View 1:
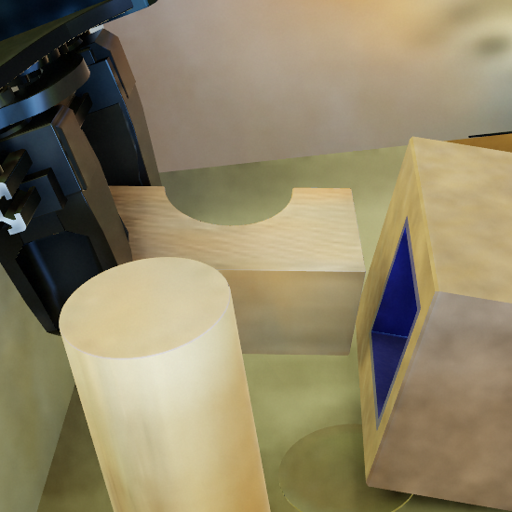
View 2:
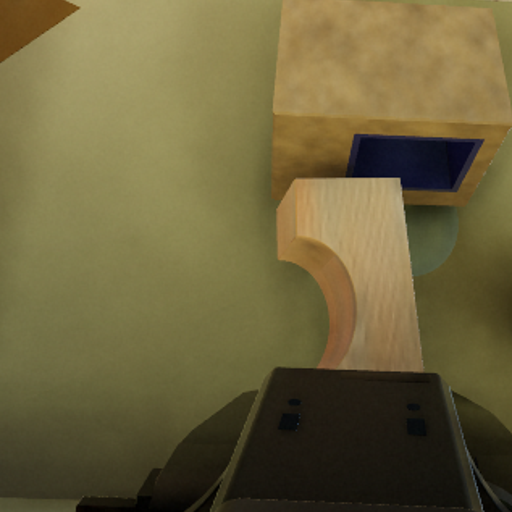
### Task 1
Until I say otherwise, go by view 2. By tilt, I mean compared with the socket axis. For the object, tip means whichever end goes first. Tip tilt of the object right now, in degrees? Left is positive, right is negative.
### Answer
+5°
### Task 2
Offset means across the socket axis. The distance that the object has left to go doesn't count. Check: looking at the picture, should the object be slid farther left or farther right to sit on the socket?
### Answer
Farther right
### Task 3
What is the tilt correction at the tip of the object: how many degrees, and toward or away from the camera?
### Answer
8° away from the camera
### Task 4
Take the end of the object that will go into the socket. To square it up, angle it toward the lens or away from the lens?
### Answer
Away from the lens
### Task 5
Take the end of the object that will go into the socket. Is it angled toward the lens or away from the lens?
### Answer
Toward the lens
